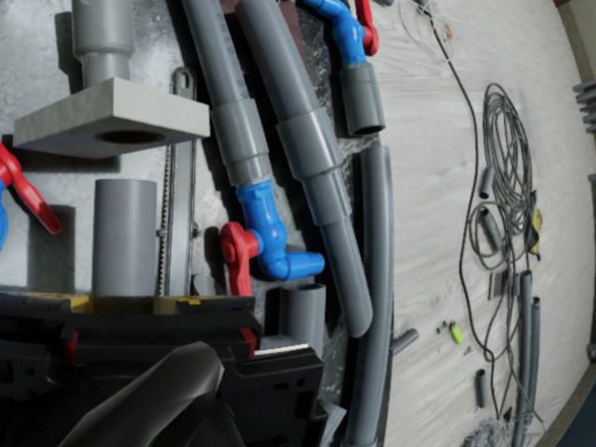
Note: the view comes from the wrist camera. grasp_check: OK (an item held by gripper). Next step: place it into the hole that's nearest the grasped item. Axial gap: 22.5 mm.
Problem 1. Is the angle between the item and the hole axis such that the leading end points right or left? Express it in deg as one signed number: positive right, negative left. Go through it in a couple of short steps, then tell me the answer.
Leading end at (126, 181)
50 mm back along its center line: (122, 293)
If it were straight, that would be at (125, 293)
The difference has a component of 3.3 px left
At about 2.31 px/mm, that's 3.3 / 2.31 = 1.4 mm
Its back end leans asin(1.4 / 50) = 2° that way, so its leading end points right
Answer: 2
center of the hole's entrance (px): (129, 137)
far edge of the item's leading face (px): (126, 183)
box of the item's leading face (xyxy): [95, 178, 157, 184]
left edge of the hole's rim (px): (100, 137)
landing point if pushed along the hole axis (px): (126, 131)
